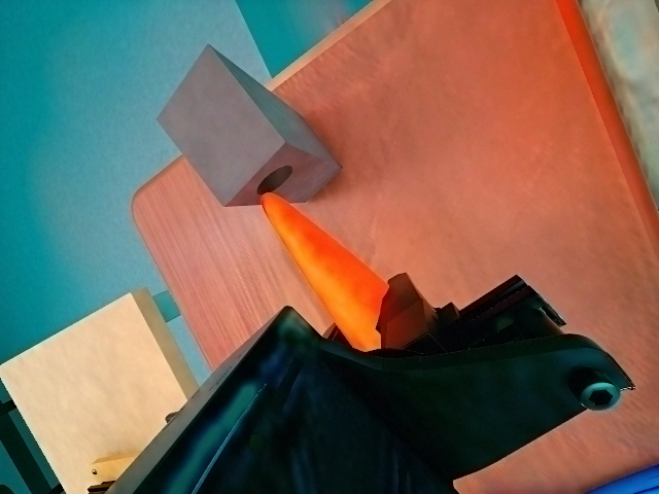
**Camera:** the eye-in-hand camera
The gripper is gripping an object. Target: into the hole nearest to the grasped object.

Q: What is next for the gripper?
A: Swing the object's back end 4 degrees left, pivoting on its leading end. Shift the object 0.8 cm right. Then push it straight in.
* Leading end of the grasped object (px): (263, 194)
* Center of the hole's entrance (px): (275, 180)
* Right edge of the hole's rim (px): (292, 167)
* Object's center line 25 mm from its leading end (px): (303, 238)
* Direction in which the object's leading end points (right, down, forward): [-0.67, -0.74, 0.04]
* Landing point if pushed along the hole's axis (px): (260, 190)
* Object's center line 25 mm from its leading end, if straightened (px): (299, 241)
